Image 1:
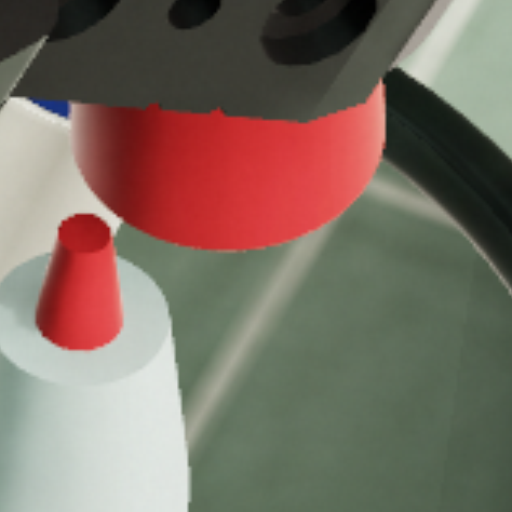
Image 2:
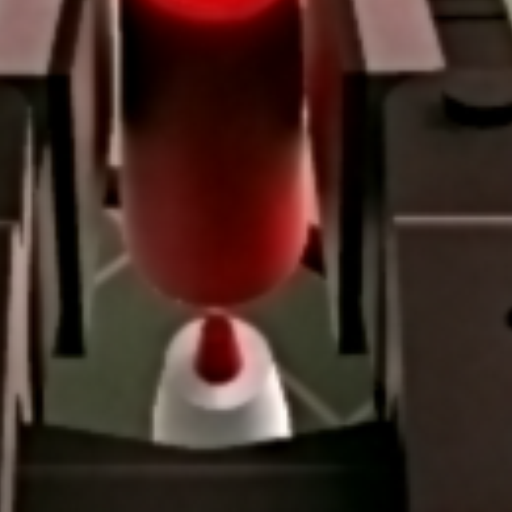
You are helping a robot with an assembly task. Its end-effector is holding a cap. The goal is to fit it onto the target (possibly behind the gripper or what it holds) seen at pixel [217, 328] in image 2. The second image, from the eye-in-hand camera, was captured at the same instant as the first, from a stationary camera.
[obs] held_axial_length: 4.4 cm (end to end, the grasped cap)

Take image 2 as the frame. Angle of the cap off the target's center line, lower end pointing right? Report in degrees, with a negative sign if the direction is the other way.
0
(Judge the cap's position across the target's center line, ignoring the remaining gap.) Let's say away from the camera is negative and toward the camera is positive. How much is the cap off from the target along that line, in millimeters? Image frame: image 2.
-8.2 mm
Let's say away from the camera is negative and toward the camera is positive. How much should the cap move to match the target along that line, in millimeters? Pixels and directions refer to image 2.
+8.2 mm
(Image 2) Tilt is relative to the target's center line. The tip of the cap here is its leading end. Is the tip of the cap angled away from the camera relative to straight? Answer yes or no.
yes
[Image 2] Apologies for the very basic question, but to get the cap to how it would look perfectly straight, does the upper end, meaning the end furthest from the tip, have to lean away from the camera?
Yes
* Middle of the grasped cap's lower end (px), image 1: [227, 131]
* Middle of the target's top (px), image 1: [84, 233]
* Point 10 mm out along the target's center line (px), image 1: [93, 110]
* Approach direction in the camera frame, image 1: [-0.03, 0.66, 0.75]
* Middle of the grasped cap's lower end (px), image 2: [214, 224]
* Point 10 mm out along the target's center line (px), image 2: [215, 275]
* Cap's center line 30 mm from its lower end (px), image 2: [210, 52]
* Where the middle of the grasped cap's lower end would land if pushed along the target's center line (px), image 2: [215, 252]
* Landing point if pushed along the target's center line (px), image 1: [221, 193]
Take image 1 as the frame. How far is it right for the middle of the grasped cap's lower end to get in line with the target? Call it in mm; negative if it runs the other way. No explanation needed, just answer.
-7.3
